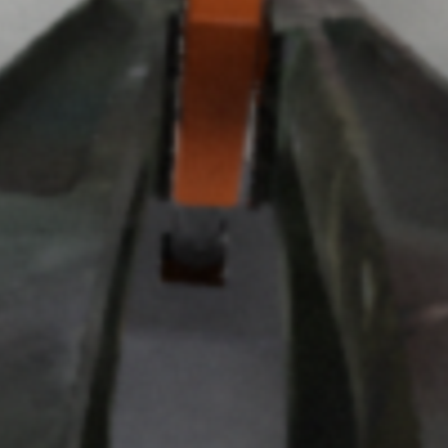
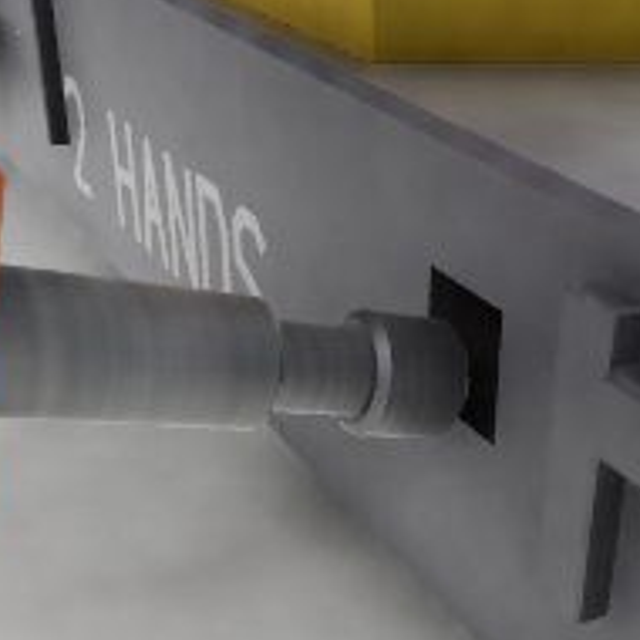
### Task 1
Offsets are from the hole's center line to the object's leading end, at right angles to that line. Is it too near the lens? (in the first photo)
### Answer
No

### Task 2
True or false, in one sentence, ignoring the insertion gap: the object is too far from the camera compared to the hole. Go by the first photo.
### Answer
True, it is too far from the camera.

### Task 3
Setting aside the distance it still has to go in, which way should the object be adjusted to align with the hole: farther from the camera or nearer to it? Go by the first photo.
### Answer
Nearer

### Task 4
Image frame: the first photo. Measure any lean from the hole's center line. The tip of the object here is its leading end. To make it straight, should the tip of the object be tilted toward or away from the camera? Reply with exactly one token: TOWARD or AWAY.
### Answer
TOWARD

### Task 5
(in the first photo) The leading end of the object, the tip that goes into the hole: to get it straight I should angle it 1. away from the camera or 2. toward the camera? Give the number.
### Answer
2

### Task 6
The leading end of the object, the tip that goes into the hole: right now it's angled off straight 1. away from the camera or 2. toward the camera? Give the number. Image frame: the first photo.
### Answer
1
